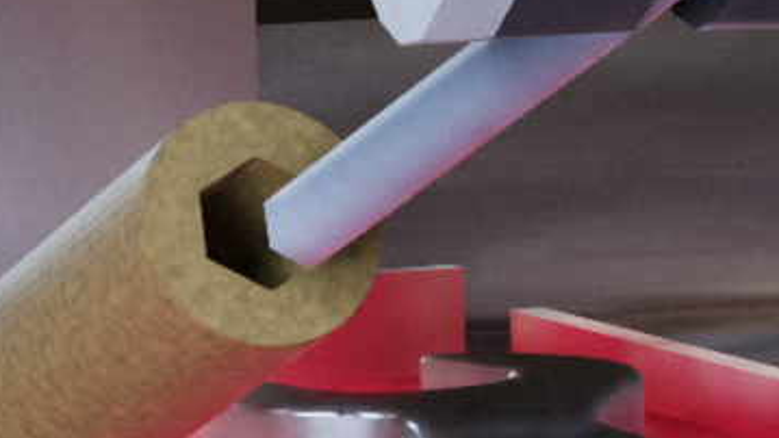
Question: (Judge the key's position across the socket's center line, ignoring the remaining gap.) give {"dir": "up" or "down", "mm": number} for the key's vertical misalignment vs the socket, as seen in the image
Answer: {"dir": "down", "mm": 1.8}

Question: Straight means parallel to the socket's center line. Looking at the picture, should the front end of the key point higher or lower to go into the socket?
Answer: higher

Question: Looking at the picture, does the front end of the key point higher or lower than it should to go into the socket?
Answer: lower

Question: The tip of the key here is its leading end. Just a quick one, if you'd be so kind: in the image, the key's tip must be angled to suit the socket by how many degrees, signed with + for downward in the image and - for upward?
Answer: -2°

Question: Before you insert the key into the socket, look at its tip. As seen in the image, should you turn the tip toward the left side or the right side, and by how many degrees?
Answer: The right side, 3 degrees

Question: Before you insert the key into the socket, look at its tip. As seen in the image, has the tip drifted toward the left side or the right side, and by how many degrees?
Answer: The left side, 3 degrees
